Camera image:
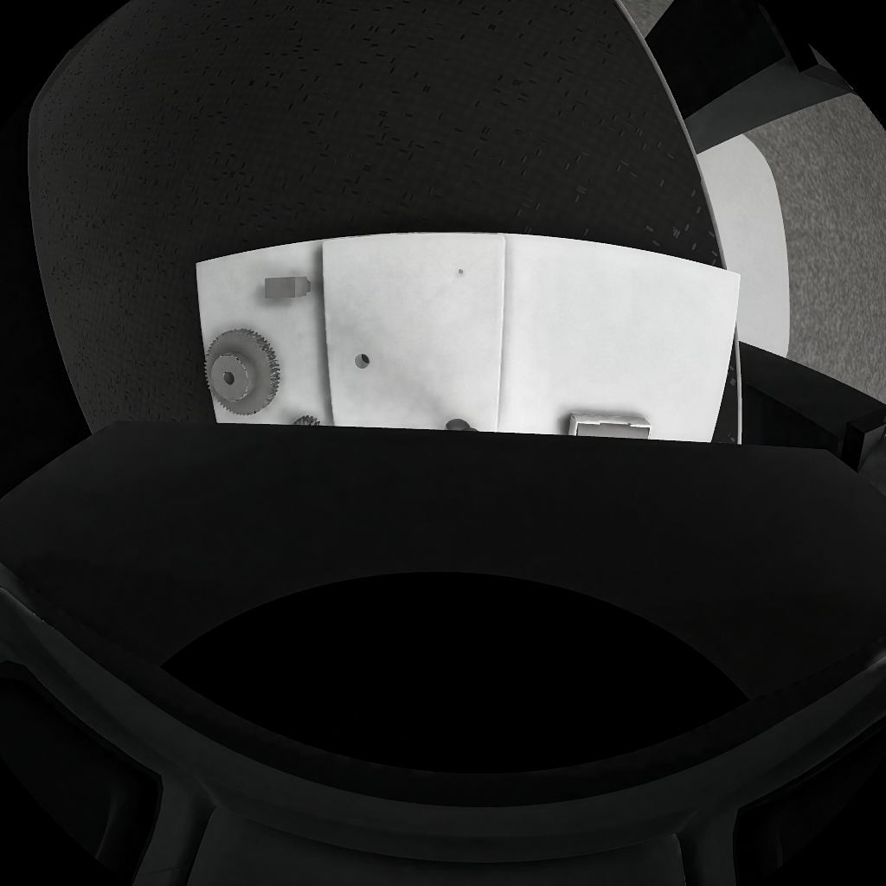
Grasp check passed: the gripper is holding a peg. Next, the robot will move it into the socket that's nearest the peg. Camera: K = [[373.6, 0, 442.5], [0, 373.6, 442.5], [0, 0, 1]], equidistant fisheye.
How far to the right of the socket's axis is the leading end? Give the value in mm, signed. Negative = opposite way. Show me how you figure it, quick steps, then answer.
Leading end at [469, 440], socket at [457, 431]
Gap along the axis ≈ 5.7 mm
Pushed straight in, it lands at [469, 436]
Its miss has a component of 12.9 px to the right
Scale that way ≈ 1.61 px/mm
Offset = 12.9 / 1.61 = 8.0 mm
So: 8.0
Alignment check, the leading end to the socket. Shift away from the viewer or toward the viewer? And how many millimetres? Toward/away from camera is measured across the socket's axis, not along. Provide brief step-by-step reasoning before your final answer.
Leading end at [469, 440], socket at [457, 431]
Gap along the axis ≈ 5.7 mm
Pushed straight in, it lands at [469, 436]
Its miss has a component of 3.4 px away from the viewer
Scale that way ≈ 1.48 px/mm
Offset = 3.4 / 1.48 = 2.3 mm
So: toward, 2.3 mm
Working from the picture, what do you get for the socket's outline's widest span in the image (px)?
27 px
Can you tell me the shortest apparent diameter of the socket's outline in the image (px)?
25 px
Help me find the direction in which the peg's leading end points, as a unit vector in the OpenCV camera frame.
[0.08, -0.28, 0.96]
